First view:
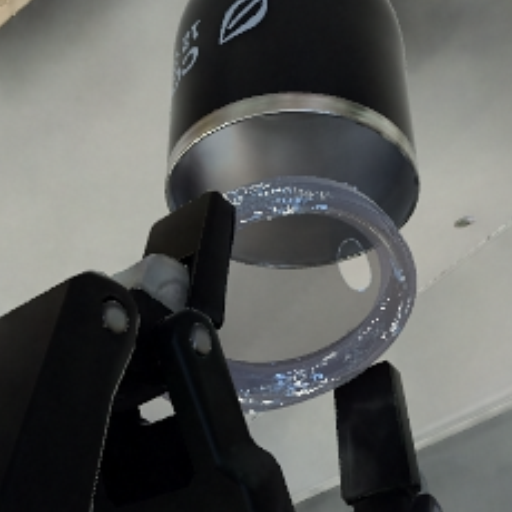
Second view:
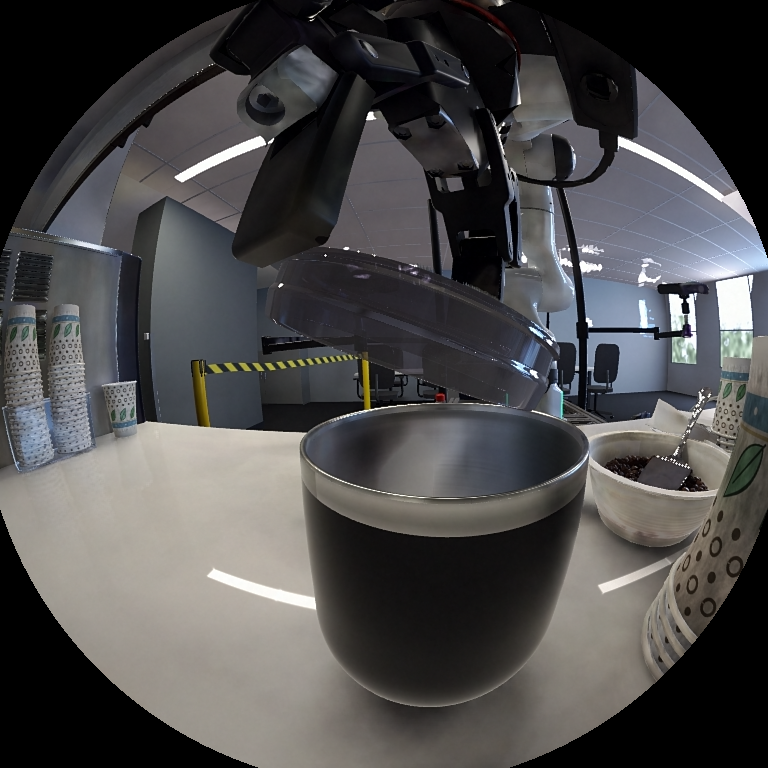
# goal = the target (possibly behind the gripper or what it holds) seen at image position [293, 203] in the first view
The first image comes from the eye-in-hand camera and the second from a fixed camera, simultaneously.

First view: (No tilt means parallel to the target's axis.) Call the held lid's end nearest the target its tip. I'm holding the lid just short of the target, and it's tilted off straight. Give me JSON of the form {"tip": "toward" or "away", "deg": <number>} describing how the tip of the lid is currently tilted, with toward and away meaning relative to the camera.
{"tip": "away", "deg": 19}
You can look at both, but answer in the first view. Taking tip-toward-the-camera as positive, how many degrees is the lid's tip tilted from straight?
-19 degrees
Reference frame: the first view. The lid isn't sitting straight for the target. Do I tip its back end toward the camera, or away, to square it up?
Away
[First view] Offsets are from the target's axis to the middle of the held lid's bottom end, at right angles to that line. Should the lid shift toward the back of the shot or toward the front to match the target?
Toward the front
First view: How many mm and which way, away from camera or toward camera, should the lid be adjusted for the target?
10.9 mm toward the camera.
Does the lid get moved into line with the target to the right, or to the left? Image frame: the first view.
right
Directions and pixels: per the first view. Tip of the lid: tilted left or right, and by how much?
Left by 11°
